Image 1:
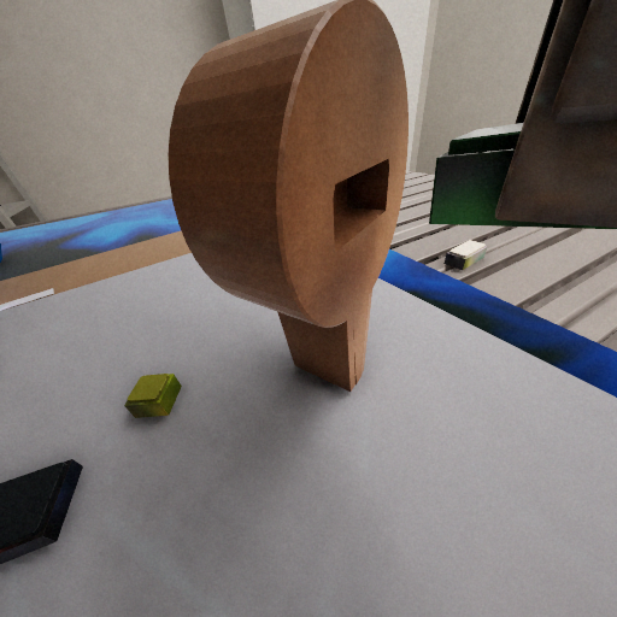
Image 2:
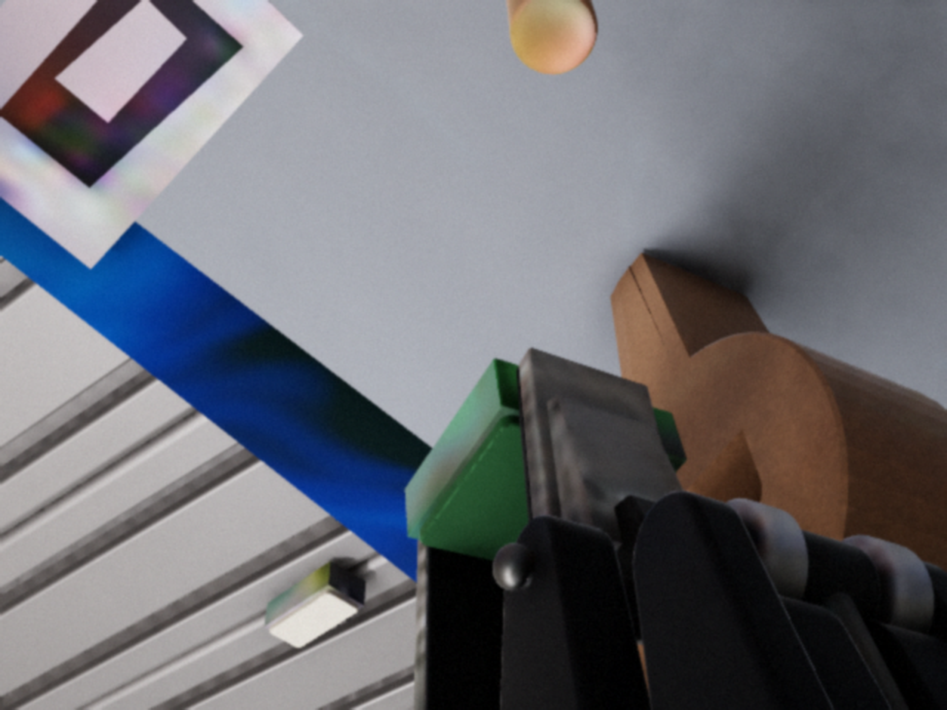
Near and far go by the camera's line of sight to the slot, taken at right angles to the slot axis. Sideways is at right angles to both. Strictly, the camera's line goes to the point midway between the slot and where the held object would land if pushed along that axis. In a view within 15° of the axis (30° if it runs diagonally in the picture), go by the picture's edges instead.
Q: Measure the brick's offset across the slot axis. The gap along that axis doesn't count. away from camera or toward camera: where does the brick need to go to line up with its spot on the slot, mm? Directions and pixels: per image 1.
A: away from camera, 10 mm
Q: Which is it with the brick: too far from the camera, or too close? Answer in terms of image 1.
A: Too close to the camera, 10 mm.
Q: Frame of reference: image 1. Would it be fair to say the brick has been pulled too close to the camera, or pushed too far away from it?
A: pulled
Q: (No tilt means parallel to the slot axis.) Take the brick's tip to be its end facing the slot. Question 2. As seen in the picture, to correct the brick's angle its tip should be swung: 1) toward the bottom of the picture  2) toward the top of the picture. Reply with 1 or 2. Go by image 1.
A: 2
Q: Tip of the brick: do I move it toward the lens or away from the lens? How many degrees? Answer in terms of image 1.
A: Toward the lens, 2°
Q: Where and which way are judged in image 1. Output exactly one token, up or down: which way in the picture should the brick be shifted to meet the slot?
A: down
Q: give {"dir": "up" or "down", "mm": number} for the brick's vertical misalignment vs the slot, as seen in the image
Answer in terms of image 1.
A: {"dir": "up", "mm": 7}
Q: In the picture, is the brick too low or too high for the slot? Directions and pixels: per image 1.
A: It's too high in the picture.
